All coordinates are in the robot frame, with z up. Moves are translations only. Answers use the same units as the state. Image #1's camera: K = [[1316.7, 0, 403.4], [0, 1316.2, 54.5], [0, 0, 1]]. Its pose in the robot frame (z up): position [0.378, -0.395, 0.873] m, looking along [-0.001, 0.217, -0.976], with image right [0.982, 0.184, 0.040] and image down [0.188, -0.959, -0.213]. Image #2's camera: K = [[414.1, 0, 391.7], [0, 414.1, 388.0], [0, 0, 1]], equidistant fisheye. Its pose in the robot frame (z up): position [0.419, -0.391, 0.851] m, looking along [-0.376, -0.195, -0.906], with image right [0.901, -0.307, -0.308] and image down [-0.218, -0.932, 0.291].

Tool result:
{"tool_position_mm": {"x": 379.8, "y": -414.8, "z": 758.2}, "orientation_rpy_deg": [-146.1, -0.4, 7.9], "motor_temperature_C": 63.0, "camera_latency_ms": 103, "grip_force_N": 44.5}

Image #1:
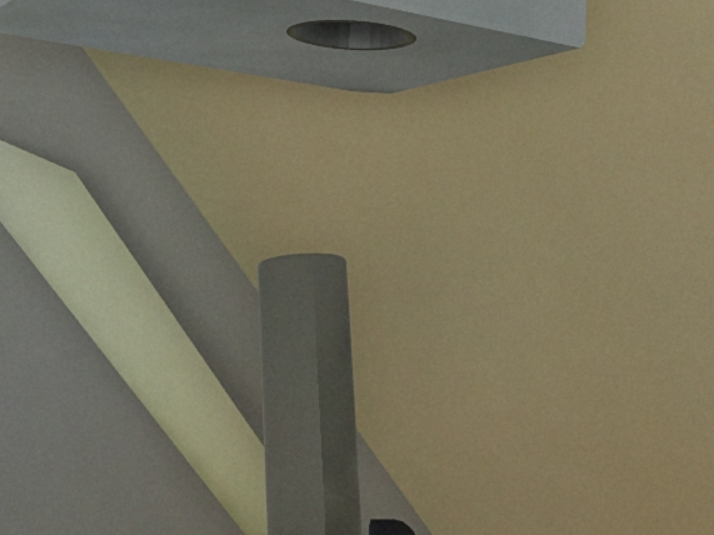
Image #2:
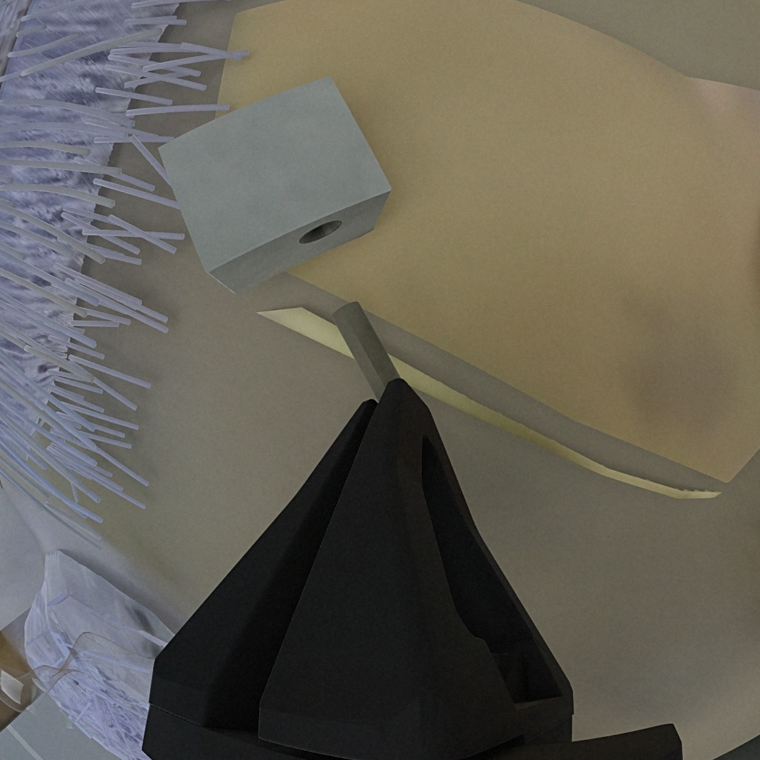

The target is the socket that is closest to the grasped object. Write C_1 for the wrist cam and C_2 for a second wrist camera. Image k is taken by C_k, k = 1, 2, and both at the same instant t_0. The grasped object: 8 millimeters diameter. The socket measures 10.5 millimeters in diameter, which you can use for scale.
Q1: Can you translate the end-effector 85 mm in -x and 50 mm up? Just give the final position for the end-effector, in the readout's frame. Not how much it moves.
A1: {"x": 294.8, "y": -414.8, "z": 808.2}

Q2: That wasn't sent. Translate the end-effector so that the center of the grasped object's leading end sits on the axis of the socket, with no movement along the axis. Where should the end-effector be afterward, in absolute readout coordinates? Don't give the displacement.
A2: {"x": 383.1, "y": -414.3, "z": 758.4}
